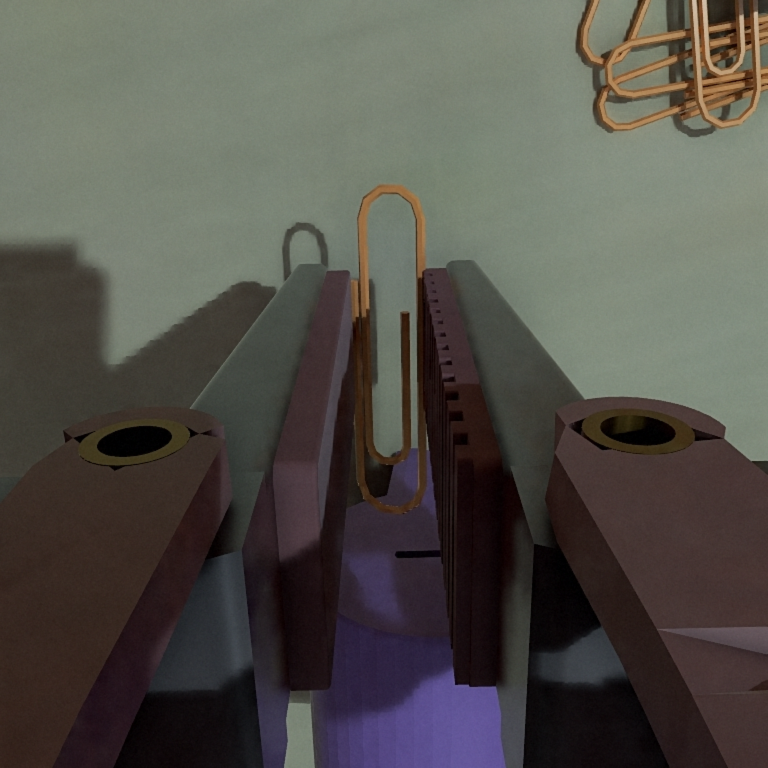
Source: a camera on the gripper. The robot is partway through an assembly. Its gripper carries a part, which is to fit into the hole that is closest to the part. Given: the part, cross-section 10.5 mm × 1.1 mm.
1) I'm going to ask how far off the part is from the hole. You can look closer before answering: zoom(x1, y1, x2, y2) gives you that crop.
zoom(190, 290, 560, 660)
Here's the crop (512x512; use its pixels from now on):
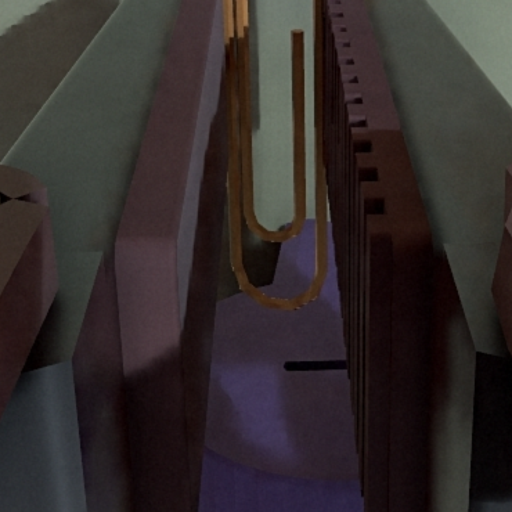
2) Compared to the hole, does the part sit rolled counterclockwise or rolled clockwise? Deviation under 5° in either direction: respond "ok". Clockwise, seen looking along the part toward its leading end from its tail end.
clockwise
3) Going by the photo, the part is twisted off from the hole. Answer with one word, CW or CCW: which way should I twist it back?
CCW
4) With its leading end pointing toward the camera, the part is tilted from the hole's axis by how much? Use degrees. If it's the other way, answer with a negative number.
0.9
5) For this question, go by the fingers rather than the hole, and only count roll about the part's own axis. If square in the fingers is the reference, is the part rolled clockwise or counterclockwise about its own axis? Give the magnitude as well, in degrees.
14.8° clockwise
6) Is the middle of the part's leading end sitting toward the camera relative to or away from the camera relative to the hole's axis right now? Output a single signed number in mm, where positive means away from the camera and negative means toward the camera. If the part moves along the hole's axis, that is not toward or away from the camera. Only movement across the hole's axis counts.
-1.7
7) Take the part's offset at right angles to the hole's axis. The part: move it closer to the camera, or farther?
Farther
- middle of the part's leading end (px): [279, 308]
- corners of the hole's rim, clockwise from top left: [282, 361], [384, 358], [386, 368], [283, 371]
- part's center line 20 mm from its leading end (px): [275, 132]
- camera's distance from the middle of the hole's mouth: 12.7 cm
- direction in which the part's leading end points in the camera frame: [0.02, 0.93, 0.36]
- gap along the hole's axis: 8.1 mm
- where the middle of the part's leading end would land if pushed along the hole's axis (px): [280, 373]
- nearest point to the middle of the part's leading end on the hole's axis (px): [334, 300]
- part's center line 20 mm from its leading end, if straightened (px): [276, 133]
